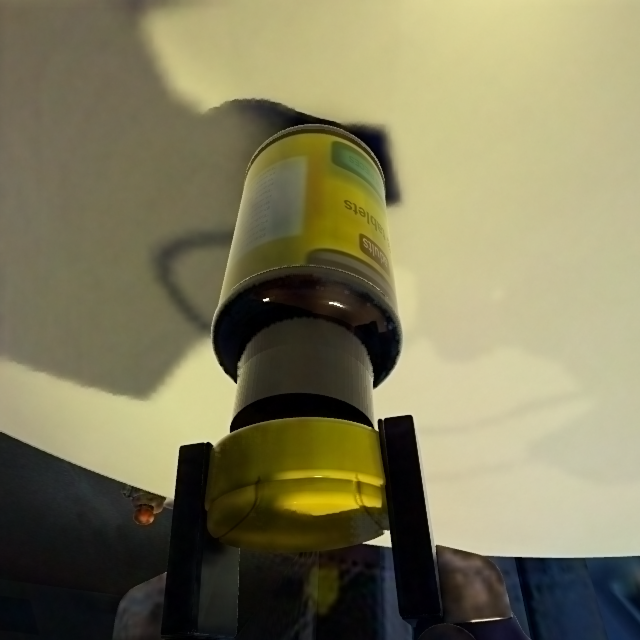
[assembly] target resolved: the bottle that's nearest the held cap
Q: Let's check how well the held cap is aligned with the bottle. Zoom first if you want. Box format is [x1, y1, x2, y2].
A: [160, 350, 410, 600]
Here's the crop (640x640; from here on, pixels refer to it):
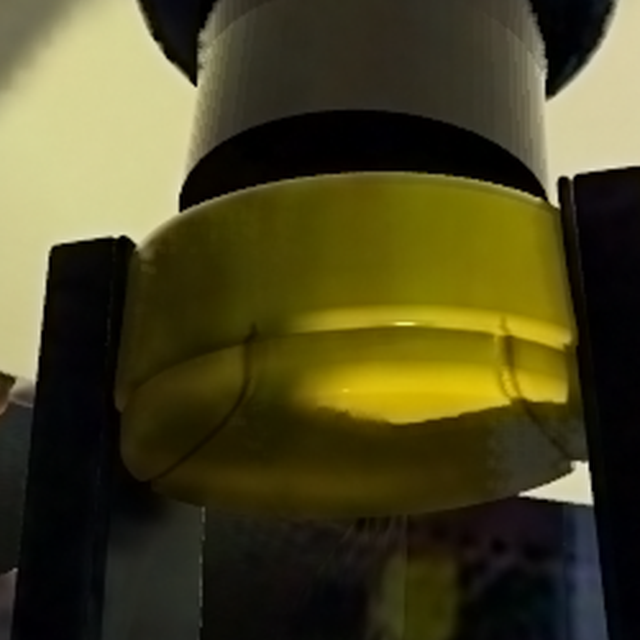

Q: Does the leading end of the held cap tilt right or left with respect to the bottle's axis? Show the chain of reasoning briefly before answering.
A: Leading end at (361, 273)
10 mm back along its center line: (365, 388)
If it were straight, that would be at (354, 381)
The difference has a component of 11.4 px right
At about 12.04 px/mm, that's 11.4 / 12.04 = 0.9 mm
Its rear end leans asin(0.9 / 10) = 5° that way, so its leading end points left
Answer: left

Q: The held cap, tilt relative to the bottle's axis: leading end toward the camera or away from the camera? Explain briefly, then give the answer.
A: Leading end at (361, 273)
10 mm back along its center line: (365, 388)
If it were straight, that would be at (354, 381)
The difference has a component of 7.8 px away from the camera
At about 5.52 px/mm, that's 7.8 / 5.52 = 1.4 mm
Its rear end leans asin(1.4 / 10) = 8° that way, so its leading end points toward the camera
Answer: toward
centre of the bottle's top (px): (364, 224)
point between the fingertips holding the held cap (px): (364, 231)
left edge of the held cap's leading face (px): (129, 281)
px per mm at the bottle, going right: 11.3
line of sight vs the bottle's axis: 58°
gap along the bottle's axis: 3.7 mm
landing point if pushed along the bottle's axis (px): (363, 236)
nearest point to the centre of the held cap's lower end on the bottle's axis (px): (362, 261)
